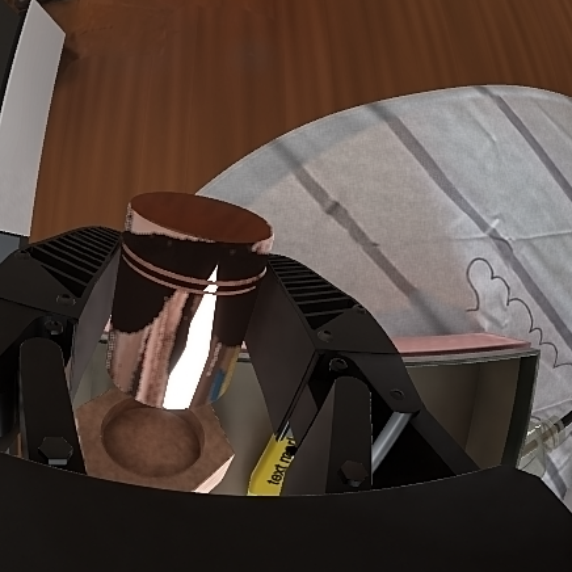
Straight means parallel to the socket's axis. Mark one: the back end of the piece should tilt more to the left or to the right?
left
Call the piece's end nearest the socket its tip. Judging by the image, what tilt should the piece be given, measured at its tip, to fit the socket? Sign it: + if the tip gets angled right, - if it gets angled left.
1.8°
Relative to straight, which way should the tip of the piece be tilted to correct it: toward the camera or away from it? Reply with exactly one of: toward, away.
away
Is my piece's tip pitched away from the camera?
No.
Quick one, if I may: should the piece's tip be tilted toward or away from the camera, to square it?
Away
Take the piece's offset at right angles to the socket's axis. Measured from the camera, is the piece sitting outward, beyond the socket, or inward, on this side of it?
Inward
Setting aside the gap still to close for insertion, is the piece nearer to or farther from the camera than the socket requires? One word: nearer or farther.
nearer
